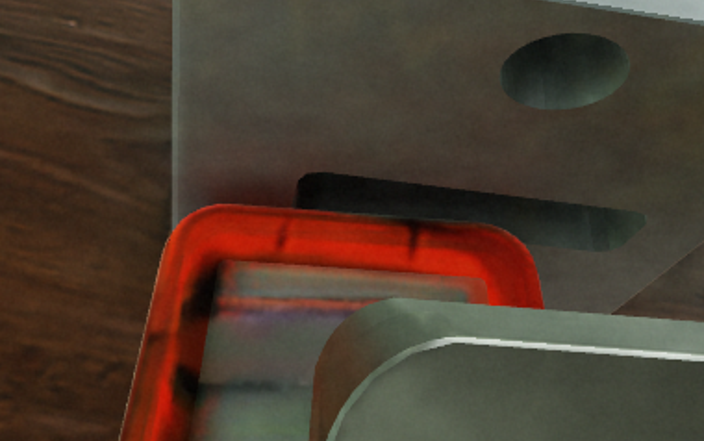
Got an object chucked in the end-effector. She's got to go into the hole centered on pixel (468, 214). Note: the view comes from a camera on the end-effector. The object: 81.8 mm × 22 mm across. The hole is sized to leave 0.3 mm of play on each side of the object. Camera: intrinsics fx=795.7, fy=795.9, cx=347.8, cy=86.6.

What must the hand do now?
Tilt the object's tail end 11° to the far side, pivoting on its leading end. Turn it 6° clockwise, as seen from its tail end. Move the object 27.4 mm right. Then guide it straight in.
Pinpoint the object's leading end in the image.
(351, 233)
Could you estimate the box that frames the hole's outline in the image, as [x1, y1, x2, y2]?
[288, 169, 656, 254]
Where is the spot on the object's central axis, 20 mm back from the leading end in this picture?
(349, 309)
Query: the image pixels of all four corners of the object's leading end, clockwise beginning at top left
(204, 196), (503, 218), (486, 266), (207, 246)
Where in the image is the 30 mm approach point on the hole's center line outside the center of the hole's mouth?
(475, 342)
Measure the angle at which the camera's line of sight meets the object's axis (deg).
53°
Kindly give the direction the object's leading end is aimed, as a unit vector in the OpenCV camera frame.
[0.02, -0.68, 0.73]
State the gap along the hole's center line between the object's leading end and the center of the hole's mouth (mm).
5.0 mm
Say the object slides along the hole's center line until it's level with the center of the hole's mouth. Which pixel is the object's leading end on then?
(352, 213)
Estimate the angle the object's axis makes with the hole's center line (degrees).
11°
